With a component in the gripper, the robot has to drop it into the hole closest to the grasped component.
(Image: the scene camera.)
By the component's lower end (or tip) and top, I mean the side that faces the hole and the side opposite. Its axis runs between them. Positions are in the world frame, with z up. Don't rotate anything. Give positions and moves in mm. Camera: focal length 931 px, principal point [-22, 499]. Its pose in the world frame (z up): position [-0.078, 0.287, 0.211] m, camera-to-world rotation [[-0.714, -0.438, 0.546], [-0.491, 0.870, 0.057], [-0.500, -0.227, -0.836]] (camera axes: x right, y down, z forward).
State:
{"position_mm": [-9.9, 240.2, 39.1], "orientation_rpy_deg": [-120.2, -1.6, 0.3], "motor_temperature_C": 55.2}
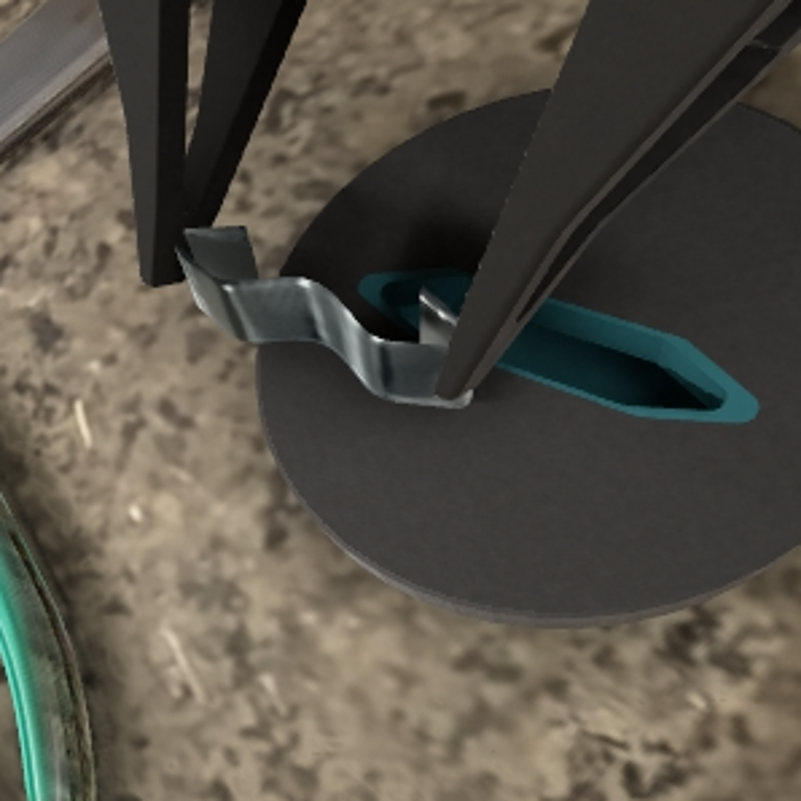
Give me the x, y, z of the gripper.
[-9.9, 240.2, 39.1]
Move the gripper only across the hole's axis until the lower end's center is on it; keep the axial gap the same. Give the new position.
[-44.4, 223.9, 39.1]
